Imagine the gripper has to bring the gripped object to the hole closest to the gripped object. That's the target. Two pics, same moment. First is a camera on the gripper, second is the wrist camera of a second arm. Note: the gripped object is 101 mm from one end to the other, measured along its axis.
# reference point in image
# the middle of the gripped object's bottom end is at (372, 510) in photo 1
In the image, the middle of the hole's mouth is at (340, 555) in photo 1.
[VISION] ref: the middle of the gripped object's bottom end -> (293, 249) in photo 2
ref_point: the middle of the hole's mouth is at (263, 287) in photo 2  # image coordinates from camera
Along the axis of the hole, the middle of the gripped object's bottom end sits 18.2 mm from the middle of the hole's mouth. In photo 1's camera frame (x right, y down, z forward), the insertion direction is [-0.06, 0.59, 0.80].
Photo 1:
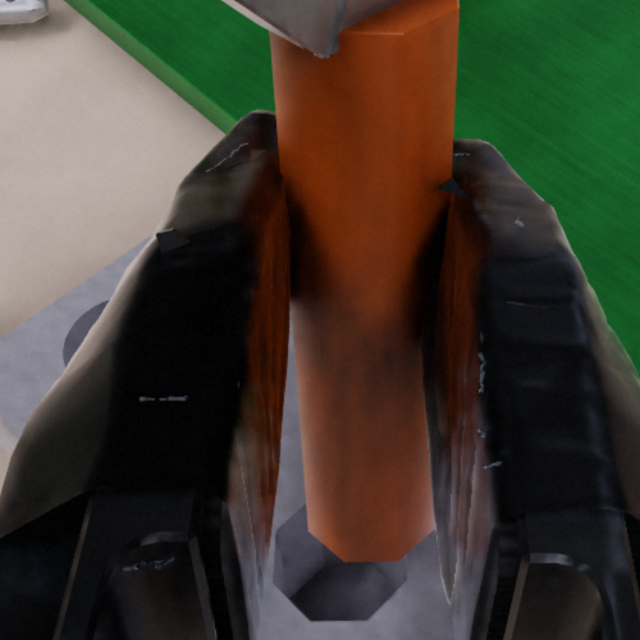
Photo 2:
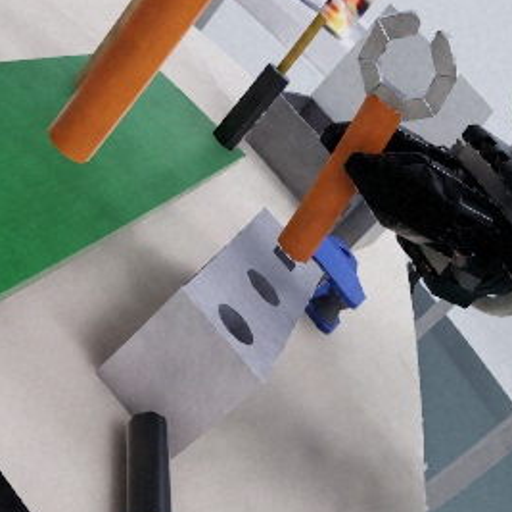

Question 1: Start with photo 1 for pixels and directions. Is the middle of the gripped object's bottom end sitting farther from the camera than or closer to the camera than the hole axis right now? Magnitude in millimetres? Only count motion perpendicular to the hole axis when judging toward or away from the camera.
1.9 mm closer
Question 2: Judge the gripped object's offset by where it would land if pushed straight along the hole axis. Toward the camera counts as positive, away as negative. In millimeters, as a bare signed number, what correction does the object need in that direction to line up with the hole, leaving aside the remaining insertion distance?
-1.9
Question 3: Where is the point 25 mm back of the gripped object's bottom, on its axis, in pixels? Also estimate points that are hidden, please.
(370, 366)
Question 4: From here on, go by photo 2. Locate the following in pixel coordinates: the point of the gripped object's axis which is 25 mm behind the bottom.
(327, 198)
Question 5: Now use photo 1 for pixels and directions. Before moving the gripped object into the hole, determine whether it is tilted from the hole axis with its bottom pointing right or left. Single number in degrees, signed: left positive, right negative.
1
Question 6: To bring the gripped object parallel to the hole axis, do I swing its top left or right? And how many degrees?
1° left
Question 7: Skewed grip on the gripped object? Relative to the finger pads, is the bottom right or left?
right
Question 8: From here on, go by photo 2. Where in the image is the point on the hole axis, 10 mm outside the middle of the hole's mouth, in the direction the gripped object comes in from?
(280, 270)
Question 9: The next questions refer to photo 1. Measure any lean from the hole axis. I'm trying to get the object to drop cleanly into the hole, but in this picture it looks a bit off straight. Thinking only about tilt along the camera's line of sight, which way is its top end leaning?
Away from the camera
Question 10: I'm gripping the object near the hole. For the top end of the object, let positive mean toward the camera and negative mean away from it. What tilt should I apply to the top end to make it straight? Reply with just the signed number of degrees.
13
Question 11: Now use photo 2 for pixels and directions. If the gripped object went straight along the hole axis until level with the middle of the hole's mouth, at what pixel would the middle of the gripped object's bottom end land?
(262, 280)
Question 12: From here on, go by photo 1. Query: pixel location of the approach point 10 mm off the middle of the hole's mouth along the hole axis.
(338, 525)
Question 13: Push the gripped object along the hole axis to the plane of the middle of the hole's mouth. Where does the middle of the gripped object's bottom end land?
(373, 565)
